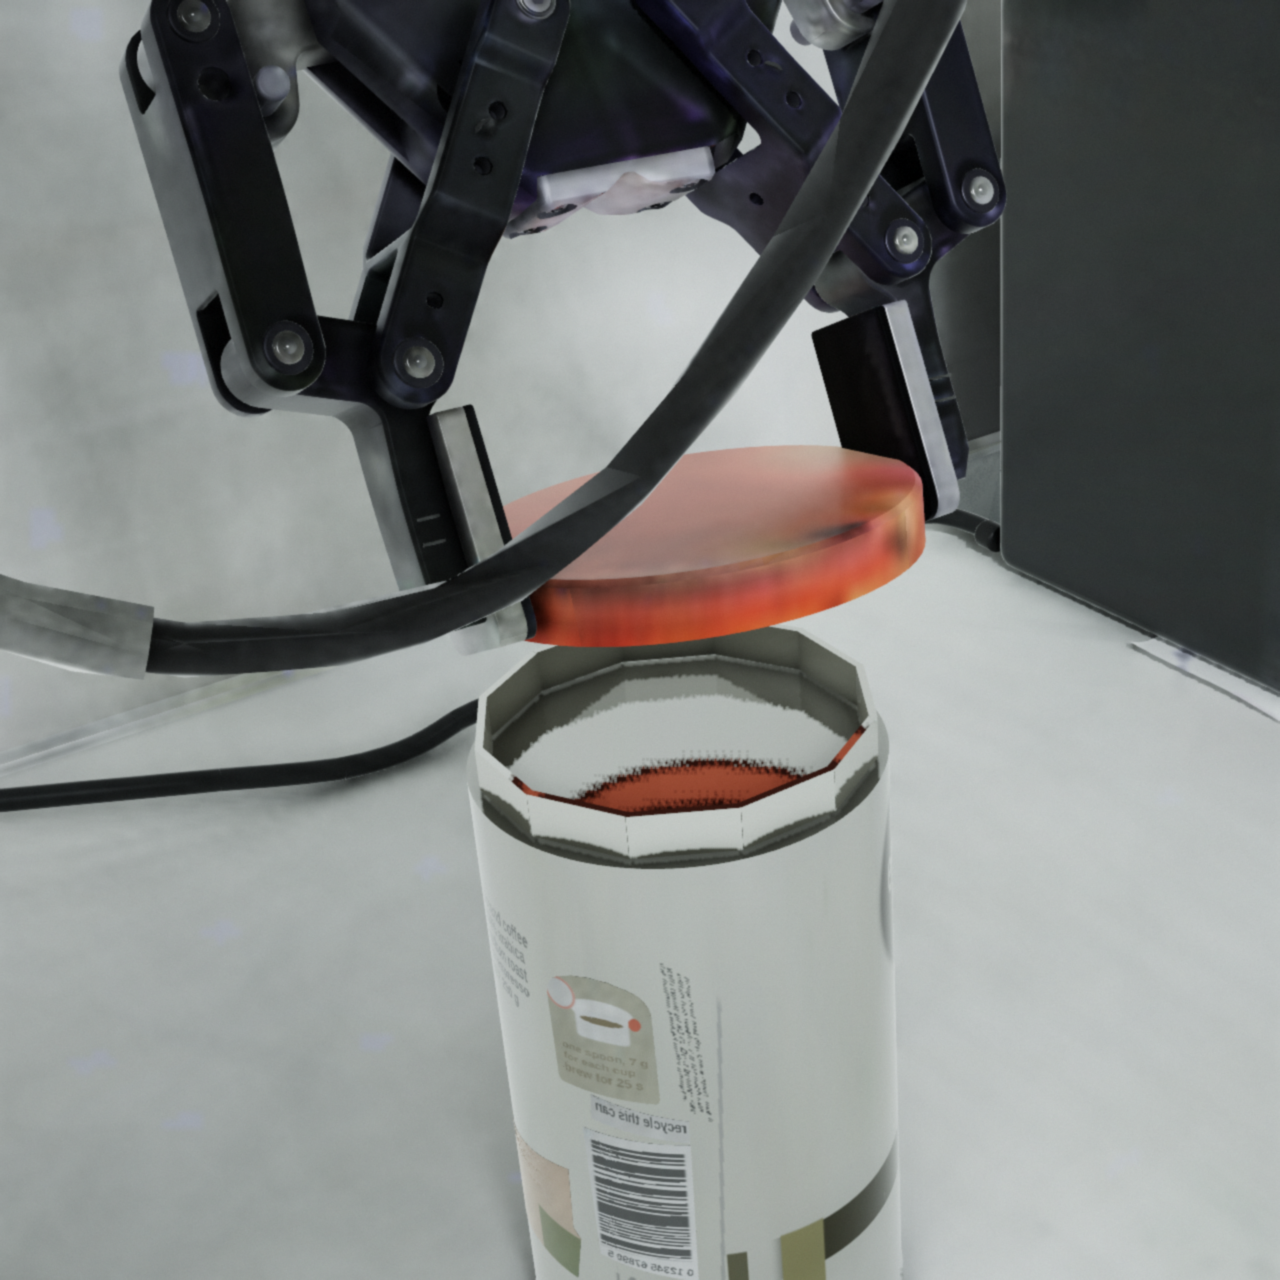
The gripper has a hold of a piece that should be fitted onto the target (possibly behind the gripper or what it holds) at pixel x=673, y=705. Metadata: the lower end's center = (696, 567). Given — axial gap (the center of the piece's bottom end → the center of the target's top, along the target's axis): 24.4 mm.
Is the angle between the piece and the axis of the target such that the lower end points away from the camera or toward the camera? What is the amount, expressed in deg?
9 degrees toward
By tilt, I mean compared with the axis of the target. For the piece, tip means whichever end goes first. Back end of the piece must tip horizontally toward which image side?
Right
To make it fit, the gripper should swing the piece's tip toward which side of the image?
Left
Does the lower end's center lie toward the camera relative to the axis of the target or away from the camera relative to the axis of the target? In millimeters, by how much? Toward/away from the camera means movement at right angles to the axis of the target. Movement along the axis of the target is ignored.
2.8 mm away
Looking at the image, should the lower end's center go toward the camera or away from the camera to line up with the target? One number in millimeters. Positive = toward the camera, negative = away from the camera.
2.8
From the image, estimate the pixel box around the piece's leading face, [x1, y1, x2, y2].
[471, 501, 926, 647]
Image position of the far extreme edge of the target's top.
(667, 614)
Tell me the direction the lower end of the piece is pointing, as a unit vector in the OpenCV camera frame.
[0.16, 0.94, 0.31]
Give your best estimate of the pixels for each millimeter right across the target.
5.9
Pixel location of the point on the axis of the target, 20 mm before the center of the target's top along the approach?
(664, 600)
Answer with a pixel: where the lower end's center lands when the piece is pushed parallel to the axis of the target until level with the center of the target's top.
(705, 695)
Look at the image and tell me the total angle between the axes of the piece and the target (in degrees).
10
